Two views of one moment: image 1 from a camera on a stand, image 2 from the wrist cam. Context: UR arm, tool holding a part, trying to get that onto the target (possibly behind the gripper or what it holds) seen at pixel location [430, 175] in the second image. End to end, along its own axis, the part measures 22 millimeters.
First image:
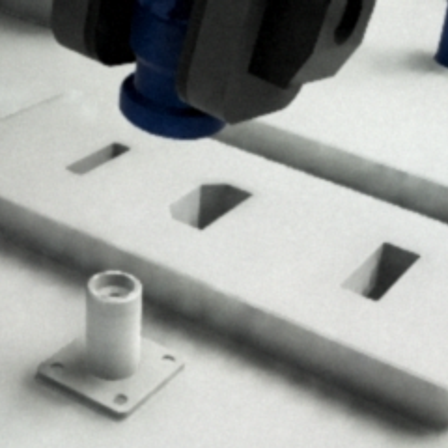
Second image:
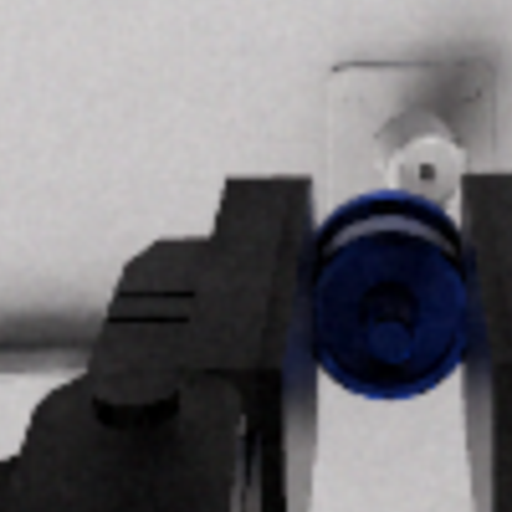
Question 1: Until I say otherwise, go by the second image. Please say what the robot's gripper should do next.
Tilt the part's tail end 6 degrees right, pivoting on its leading end. Shift the part 7.0 mm right and 2.7 mm up in the image. Then push it straight on.
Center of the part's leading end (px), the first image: (173, 114)
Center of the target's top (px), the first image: (114, 285)
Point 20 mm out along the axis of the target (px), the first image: (116, 163)
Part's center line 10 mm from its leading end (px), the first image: (183, 41)
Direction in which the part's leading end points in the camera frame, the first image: [-0.19, 0.76, 0.63]
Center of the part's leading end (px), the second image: (388, 273)
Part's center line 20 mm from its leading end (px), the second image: (389, 335)
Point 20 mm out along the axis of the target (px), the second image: (458, 218)
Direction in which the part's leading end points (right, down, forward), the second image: [-0.02, -0.01, 1.00]
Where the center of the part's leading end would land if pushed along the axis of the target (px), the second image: (359, 204)
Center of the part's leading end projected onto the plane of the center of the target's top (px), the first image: (162, 294)
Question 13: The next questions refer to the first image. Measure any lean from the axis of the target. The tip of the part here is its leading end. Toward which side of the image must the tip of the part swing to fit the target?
Right
